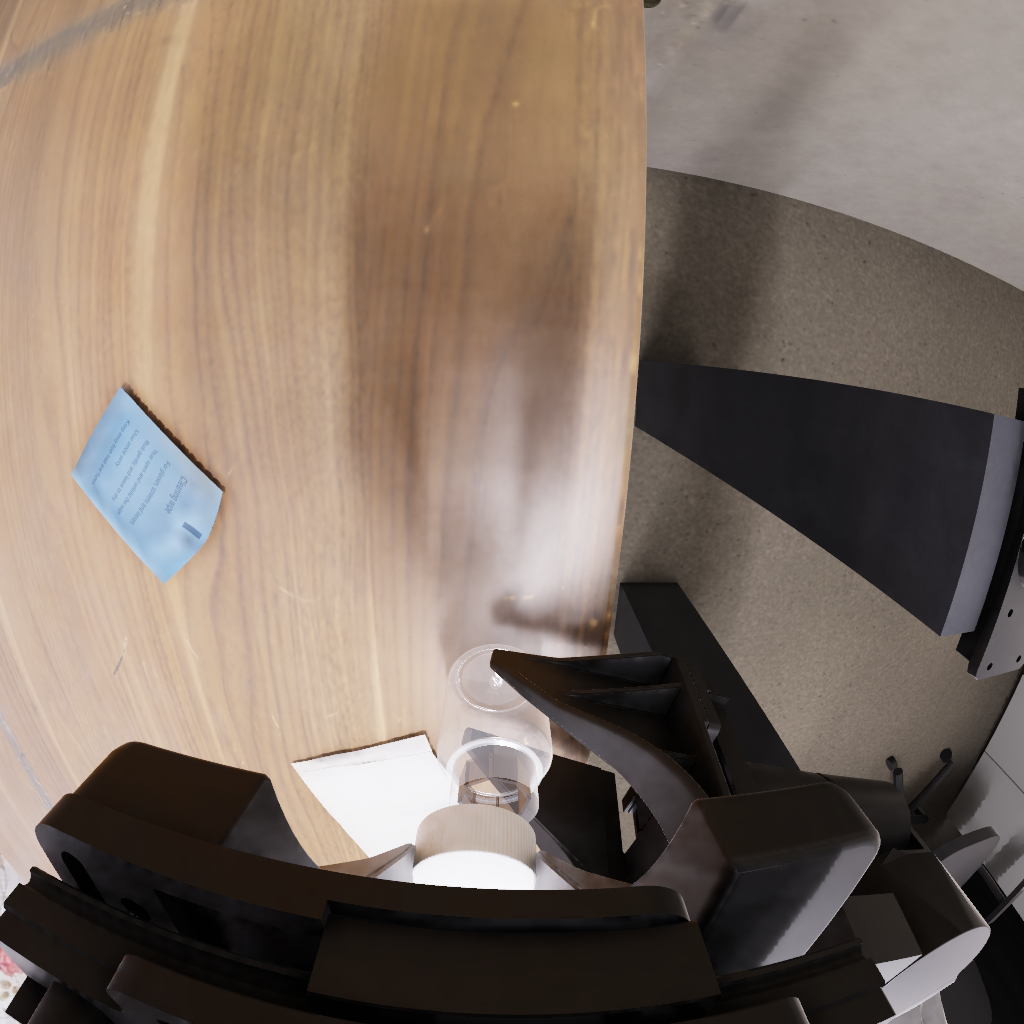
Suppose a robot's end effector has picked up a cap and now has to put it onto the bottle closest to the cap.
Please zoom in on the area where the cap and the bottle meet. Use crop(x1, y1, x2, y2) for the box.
crop(360, 700, 570, 910)
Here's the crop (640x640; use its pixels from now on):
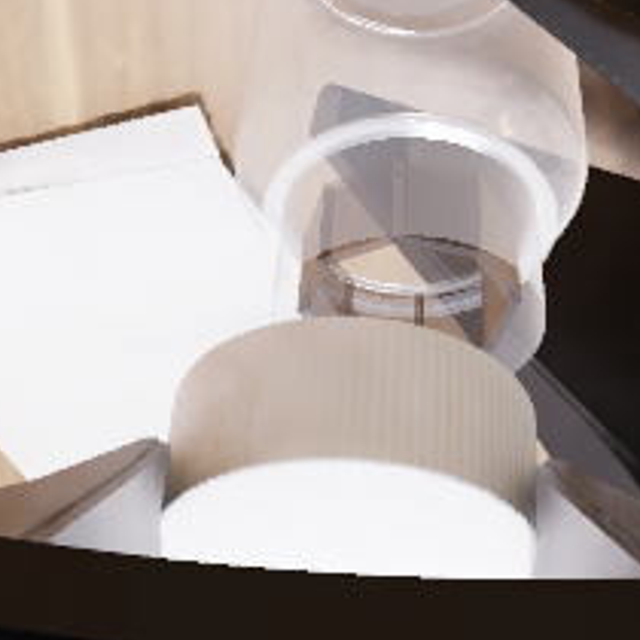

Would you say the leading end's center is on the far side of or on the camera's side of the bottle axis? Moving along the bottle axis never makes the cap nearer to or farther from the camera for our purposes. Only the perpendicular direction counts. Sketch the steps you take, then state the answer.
Leading end at (353, 426), bottle at (407, 308)
Gap along the axis ≈ 25.2 mm
Pushed straight on, it lands at (362, 256)
Its miss has a component of 50.0 px towards the camera
Scale that way ≈ 5.51 px/mm
Offset = 50.0 / 5.51 = 9.1 mm
=> Camera's side

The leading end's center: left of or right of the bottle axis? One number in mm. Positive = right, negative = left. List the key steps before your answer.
Leading end at (353, 426), bottle at (407, 308)
Gap along the axis ≈ 25.2 mm
Pushed straight on, it lands at (362, 256)
Its miss has a component of 46.8 px left
Scale that way ≈ 8.68 px/mm
Offset = 46.8 / 8.68 = 5.4 mm
=> -5.4

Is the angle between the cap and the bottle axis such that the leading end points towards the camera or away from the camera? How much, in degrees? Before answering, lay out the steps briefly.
Leading end at (353, 426)
10 mm back along its center line: (350, 502)
If it were straight, that would be at (349, 502)
The difference has a component of 0.3 px towards the camera
At about 5.3 px/mm, that's 0.3 / 5.3 = 0.1 mm
Its back end leans asin(0.1 / 10) = 1° that way, so its leading end points away from the camera
=> 1° away
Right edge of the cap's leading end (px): (535, 430)
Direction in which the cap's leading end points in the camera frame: [-0.01, -0.29, 0.96]
